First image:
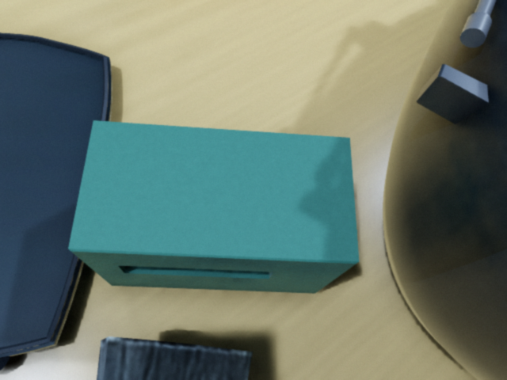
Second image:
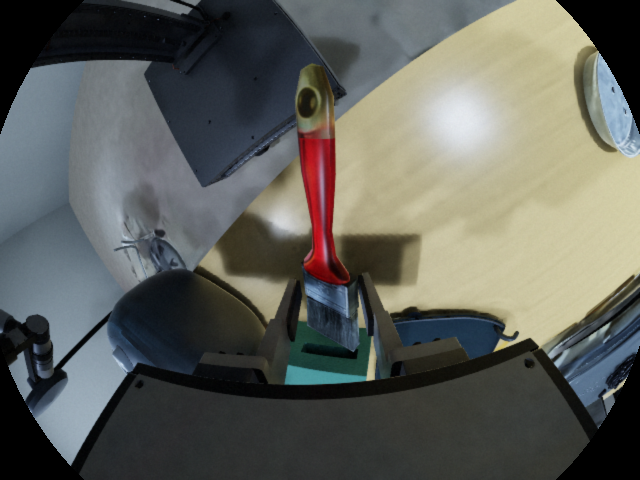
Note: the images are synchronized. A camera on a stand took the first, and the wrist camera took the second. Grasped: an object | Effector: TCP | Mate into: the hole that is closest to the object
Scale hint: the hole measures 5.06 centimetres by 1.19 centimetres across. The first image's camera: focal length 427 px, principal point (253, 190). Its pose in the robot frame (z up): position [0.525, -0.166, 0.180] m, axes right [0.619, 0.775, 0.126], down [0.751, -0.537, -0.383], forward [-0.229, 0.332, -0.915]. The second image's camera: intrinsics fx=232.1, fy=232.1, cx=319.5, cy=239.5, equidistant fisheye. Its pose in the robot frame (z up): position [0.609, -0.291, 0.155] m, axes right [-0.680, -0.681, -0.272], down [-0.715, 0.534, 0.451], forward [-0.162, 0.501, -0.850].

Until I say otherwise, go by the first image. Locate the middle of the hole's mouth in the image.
(197, 272)
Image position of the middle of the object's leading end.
(181, 345)
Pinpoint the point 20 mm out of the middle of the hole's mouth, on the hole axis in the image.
(192, 334)
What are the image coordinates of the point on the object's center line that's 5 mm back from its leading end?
(179, 362)
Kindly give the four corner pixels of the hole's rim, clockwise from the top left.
(117, 265), (273, 272), (269, 279), (124, 273)
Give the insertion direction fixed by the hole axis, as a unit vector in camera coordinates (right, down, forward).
[0.02, -0.92, 0.39]
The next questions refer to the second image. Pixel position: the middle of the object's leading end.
(332, 334)
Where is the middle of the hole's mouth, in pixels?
(329, 351)
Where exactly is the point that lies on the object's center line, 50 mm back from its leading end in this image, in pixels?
(328, 293)
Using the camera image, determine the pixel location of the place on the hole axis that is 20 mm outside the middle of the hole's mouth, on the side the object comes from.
(328, 337)
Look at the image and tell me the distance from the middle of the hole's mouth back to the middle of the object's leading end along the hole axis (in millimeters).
23.3 mm
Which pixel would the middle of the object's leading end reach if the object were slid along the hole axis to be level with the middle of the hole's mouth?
(333, 350)
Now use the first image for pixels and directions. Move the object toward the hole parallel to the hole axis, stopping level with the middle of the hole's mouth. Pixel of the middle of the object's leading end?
(187, 272)
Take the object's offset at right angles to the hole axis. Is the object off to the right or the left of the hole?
It's off to the left.
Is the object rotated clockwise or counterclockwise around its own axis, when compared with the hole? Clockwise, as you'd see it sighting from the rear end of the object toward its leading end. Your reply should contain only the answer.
clockwise
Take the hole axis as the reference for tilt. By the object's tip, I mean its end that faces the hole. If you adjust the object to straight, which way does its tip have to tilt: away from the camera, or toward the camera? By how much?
Toward the camera, 5 degrees
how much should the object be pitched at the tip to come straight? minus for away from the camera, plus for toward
+5°
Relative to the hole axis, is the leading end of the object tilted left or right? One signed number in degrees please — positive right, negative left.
1
